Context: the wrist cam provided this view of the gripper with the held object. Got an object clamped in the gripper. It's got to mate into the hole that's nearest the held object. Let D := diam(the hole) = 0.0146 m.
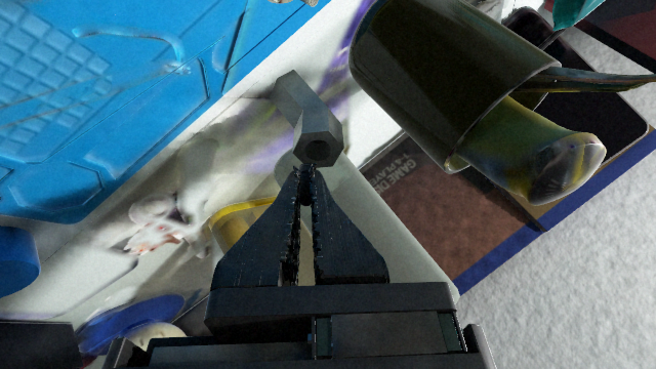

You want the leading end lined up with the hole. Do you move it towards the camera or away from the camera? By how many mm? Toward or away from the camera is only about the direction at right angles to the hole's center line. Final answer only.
Towards, 8 mm
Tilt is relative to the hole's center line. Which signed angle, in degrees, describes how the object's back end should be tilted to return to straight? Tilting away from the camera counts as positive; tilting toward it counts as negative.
+10°
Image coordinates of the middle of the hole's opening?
(318, 150)
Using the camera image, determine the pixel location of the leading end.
(306, 171)
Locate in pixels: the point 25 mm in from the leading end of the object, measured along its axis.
(305, 197)
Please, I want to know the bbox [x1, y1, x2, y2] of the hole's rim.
[304, 139, 331, 160]
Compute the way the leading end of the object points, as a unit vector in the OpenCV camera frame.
[-0.03, -0.55, 0.84]
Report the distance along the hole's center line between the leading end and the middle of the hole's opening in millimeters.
9 mm
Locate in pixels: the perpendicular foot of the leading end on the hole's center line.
(318, 160)
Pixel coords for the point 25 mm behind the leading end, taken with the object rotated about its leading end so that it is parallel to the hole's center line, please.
(305, 204)
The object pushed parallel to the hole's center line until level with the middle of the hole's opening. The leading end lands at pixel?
(307, 161)
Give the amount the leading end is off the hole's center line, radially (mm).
10 mm
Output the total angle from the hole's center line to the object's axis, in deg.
10°
